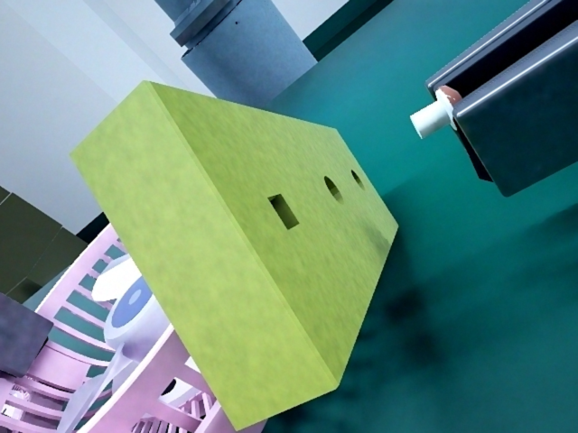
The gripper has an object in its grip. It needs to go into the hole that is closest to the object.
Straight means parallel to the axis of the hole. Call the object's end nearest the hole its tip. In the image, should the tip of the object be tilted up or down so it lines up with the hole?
down

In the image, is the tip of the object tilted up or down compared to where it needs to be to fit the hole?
up

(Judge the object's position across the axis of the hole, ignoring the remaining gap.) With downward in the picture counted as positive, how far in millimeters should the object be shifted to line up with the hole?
+2.0 mm
